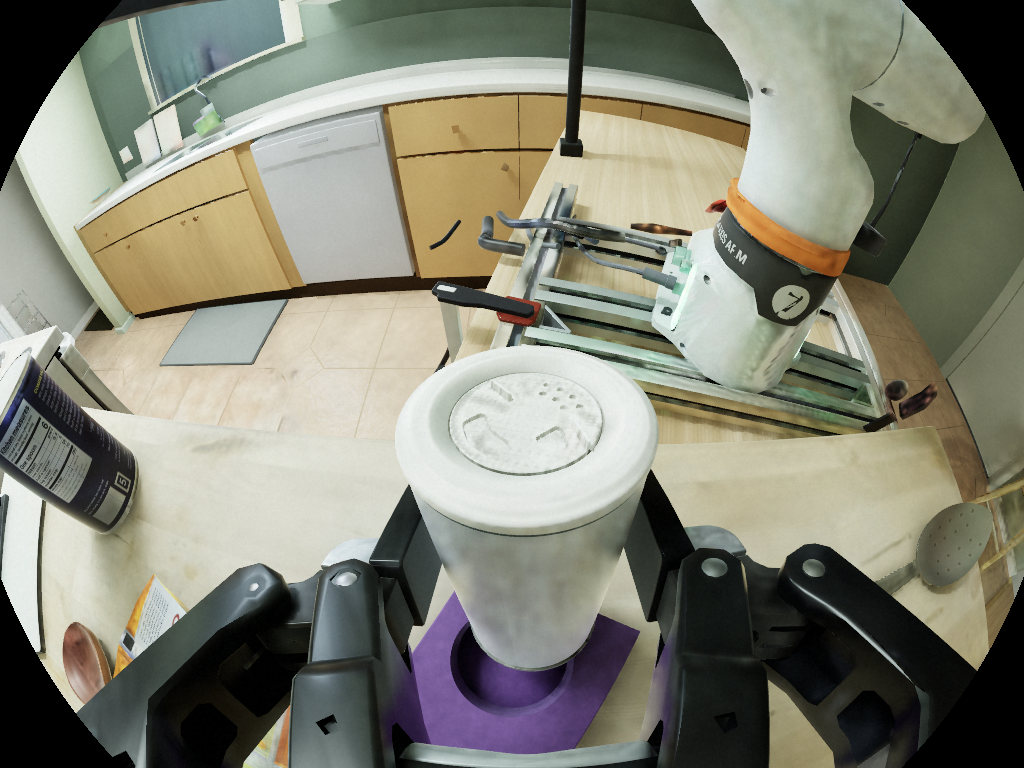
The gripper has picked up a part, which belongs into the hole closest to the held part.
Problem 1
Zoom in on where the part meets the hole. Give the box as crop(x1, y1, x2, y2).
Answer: crop(350, 240, 870, 760)
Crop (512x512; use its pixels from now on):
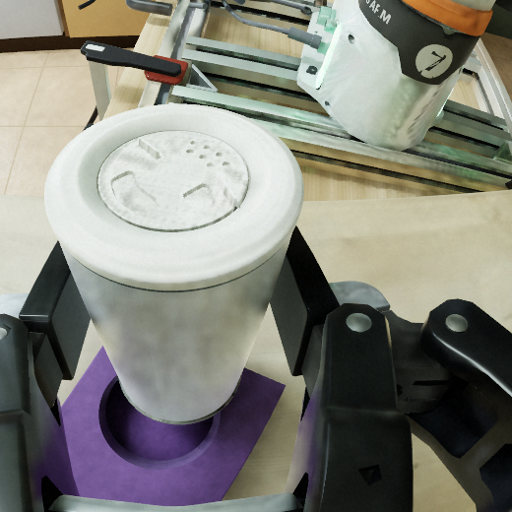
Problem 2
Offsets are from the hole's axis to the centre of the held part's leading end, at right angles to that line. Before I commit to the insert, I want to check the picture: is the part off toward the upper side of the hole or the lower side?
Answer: It's off toward the upper side in the picture.
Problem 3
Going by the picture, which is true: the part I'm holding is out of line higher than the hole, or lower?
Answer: higher
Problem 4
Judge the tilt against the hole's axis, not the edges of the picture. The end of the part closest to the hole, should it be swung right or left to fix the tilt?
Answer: It should be swung left.
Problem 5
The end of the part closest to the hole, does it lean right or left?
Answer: It leans right.
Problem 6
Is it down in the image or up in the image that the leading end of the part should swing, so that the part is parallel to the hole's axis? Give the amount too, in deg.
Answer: up, 17 deg
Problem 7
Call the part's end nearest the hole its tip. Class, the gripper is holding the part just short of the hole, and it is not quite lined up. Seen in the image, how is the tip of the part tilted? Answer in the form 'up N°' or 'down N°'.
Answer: down 17°
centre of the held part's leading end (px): (179,367)
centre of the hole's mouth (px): (159,415)
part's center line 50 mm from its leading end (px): (178,315)
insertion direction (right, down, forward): [0.01, 0.60, 0.80]
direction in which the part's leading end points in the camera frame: [0.05, 0.81, 0.58]
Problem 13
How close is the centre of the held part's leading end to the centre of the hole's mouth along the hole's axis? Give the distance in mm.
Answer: Can't tell exactly from nearly end-on: probably 0 to 16 mm. A side view would settle it.
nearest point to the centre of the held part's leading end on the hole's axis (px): (159,417)
